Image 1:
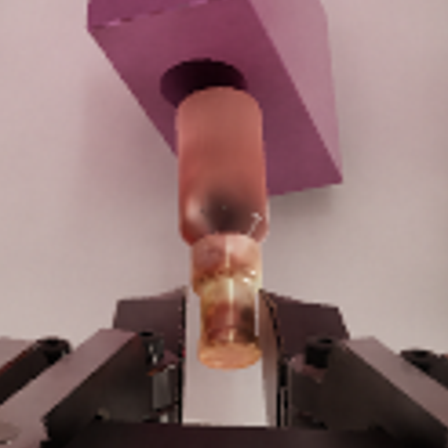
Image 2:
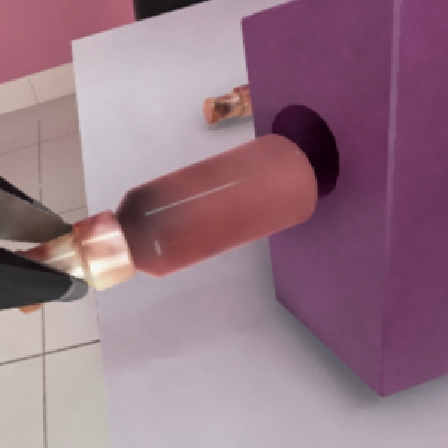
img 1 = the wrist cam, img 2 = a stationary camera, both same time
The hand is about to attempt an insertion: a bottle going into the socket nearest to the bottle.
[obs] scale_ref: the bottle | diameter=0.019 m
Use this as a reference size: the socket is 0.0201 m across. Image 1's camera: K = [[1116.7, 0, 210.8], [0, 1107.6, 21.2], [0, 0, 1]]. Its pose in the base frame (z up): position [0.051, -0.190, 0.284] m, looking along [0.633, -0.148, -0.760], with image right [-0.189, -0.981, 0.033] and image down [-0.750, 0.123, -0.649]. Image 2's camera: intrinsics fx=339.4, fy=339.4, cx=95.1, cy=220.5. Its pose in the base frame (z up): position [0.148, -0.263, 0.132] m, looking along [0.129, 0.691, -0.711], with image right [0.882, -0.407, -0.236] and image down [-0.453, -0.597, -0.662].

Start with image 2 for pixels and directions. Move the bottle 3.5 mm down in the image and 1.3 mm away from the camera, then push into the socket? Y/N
No. That move goes the wrong way. Shift the bottle 3.5 mm up in the image and 1.3 mm away from the camera. Then guide it straight in.
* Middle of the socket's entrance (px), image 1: (202, 86)
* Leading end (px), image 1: (218, 108)
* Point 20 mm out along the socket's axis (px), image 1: (203, 159)
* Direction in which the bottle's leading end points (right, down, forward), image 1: [-0.03, -0.77, 0.64]
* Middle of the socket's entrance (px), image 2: (301, 153)
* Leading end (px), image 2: (287, 176)
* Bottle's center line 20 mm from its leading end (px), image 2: (195, 212)
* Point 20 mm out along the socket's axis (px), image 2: (209, 186)
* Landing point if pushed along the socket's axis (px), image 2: (311, 168)
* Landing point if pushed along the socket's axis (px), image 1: (218, 90)
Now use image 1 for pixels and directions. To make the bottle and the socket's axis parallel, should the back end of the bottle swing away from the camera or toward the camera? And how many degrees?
1 degree toward
